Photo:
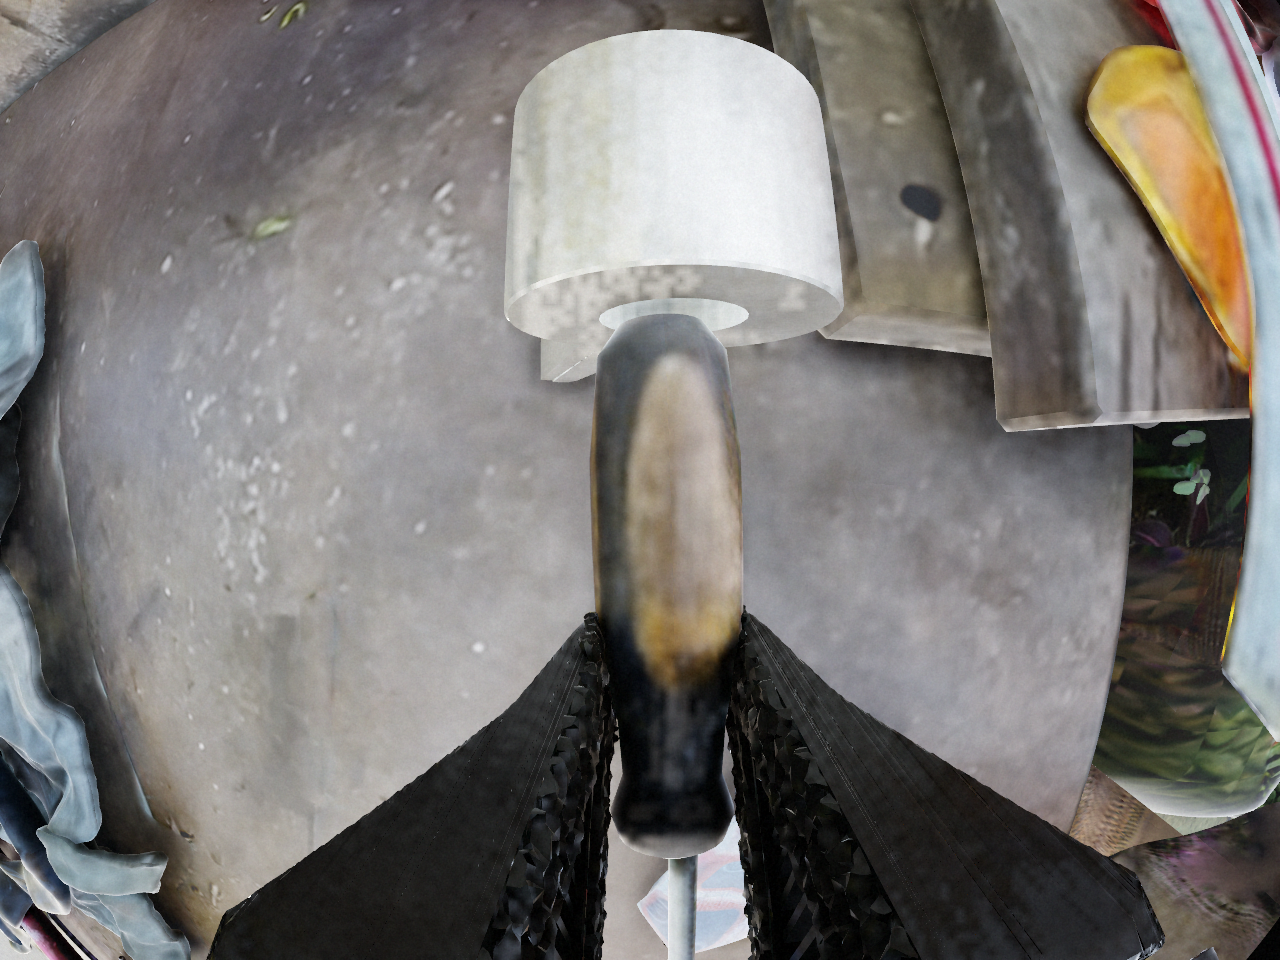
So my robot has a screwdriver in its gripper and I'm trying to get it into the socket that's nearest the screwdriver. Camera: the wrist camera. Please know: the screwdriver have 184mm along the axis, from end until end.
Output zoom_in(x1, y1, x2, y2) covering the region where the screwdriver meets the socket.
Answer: zoom_in(310, 250, 940, 880)
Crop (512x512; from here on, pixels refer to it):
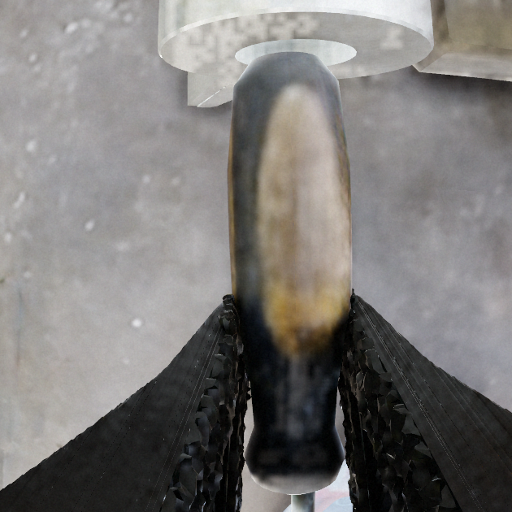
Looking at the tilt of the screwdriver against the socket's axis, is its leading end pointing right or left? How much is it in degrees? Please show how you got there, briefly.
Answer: Leading end at (285, 59)
50 mm back along its center line: (291, 309)
If it were straight, that would be at (288, 303)
The difference has a component of 2.9 px right
At about 4.99 px/mm, that's 2.9 / 4.99 = 0.6 mm
Its back end leans asin(0.6 / 50) = 1° that way, so its leading end points left
=> left, 1°
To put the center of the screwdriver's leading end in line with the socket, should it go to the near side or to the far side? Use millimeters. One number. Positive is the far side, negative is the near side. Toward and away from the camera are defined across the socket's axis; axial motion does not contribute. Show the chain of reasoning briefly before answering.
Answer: Leading end at (285, 59), socket at (295, 55)
Gap along the axis ≈ 2.1 mm
Pushed straight in, it lands at (285, 49)
Its miss has a component of 6.5 px to the near side
Scale that way ≈ 1.18 px/mm
Offset = 6.5 / 1.18 = 5.5 mm
=> 5.5
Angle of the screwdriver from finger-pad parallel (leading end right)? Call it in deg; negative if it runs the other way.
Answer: 0
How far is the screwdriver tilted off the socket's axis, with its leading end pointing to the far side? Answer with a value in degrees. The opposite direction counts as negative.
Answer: 6
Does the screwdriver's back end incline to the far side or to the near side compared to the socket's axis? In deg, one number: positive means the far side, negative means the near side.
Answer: -6
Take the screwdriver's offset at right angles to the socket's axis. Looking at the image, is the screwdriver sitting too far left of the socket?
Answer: Yes
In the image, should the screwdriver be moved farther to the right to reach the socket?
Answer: Yes
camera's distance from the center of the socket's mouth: 10.2 cm
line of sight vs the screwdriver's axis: 70°
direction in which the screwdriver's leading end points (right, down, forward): [-0.02, -1.00, 0.07]
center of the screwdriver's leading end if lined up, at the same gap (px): (296, 65)
